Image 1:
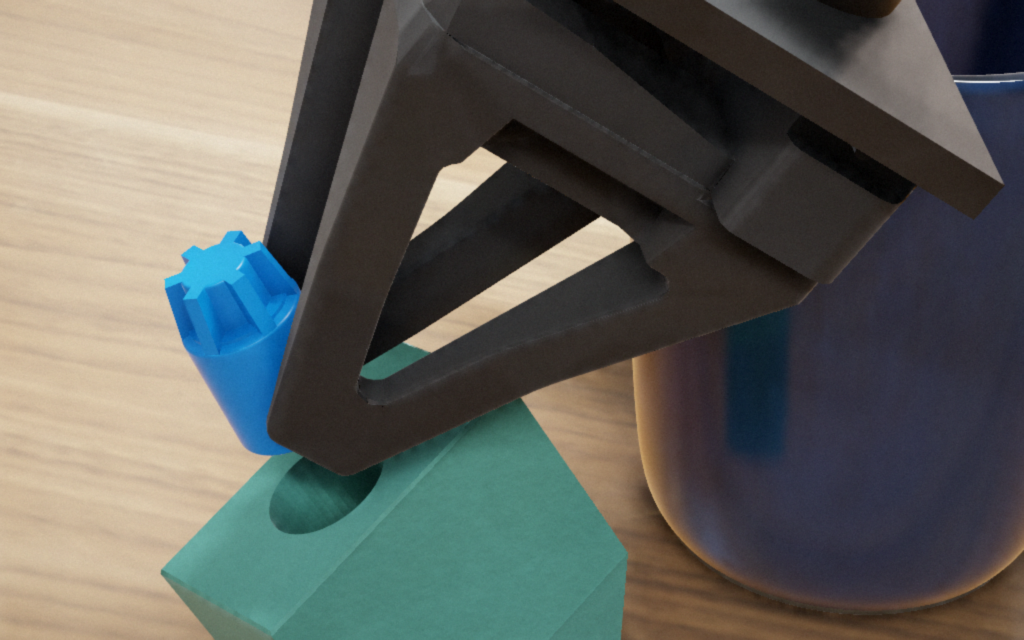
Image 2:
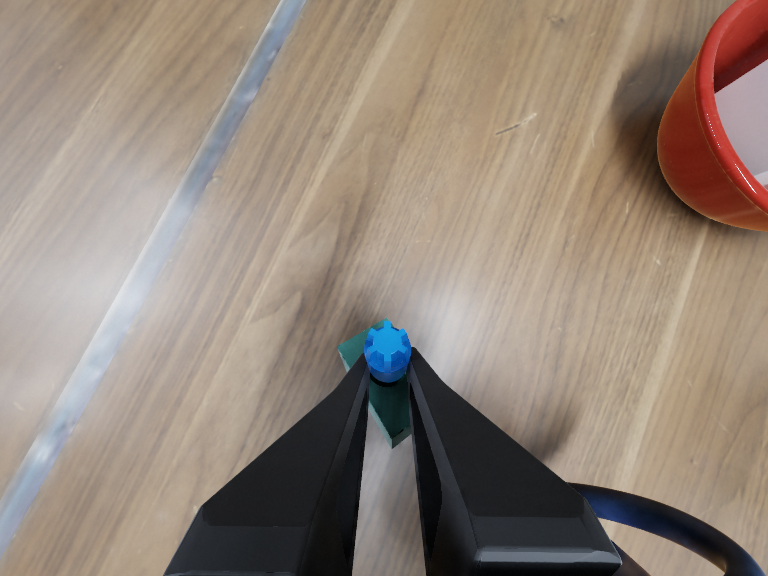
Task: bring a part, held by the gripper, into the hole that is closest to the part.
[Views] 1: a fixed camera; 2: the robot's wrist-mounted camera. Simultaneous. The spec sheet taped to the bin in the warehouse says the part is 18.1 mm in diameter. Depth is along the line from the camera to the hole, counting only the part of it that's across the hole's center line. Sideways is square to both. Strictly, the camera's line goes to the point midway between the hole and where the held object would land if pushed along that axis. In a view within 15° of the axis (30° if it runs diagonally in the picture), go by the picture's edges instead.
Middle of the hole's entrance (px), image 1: (326, 484)
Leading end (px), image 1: (295, 414)
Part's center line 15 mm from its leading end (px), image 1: (252, 337)
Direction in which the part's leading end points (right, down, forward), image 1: [0.37, 0.75, 0.55]
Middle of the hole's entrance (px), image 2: (386, 367)
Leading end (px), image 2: (387, 362)
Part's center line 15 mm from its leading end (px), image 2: (387, 351)
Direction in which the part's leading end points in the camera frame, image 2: [0.02, 0.52, 0.86]
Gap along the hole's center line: 1.3 cm
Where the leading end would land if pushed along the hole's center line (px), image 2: (388, 372)
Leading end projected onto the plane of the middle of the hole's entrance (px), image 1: (340, 474)
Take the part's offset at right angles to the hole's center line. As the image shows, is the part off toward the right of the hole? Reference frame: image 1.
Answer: Yes
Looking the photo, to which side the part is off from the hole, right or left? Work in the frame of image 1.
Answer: Right
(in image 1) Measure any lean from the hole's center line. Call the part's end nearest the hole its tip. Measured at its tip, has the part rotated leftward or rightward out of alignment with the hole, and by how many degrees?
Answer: Leftward, 7°
